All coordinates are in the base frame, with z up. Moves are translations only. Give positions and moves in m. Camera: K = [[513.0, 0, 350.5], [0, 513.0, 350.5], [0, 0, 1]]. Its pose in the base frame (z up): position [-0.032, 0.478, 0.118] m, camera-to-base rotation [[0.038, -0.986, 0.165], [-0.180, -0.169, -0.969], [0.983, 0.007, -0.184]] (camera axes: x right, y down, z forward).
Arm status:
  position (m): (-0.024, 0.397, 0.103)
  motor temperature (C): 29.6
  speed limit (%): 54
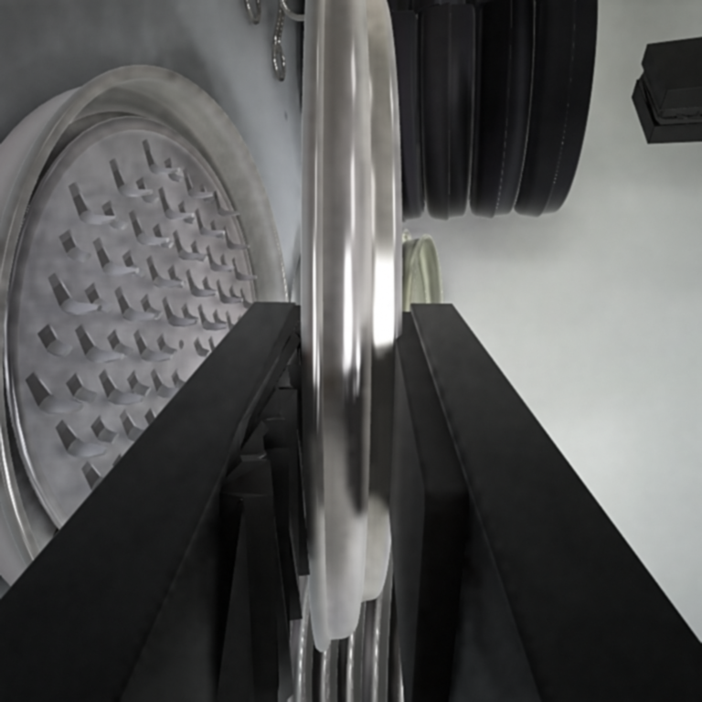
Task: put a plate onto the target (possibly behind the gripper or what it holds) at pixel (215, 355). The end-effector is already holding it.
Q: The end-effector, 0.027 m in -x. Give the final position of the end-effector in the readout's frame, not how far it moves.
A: (-0.051, 0.397, 0.103)
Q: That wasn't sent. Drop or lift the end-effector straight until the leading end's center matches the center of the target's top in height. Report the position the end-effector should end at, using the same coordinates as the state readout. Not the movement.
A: (-0.024, 0.397, 0.070)
